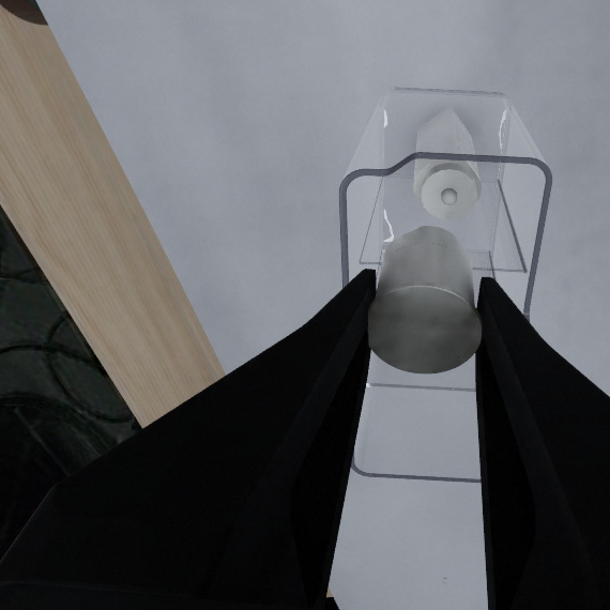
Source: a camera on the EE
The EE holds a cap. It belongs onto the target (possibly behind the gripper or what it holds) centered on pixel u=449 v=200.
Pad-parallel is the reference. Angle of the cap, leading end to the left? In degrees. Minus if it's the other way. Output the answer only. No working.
0
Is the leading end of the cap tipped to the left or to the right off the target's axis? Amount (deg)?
1 deg right
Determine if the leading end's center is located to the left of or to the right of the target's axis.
Left
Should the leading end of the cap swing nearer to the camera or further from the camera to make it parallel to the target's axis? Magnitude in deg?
3 deg further
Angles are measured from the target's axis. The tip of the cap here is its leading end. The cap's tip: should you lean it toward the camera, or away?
away
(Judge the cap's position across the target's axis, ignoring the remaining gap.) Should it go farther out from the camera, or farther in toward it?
Farther in toward the camera, 2.4 mm.
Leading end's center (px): [427, 263]
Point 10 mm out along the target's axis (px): [449, 214]
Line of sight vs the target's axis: 26 deg
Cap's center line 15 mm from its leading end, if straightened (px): [426, 297]
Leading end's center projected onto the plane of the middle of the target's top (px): [429, 206]
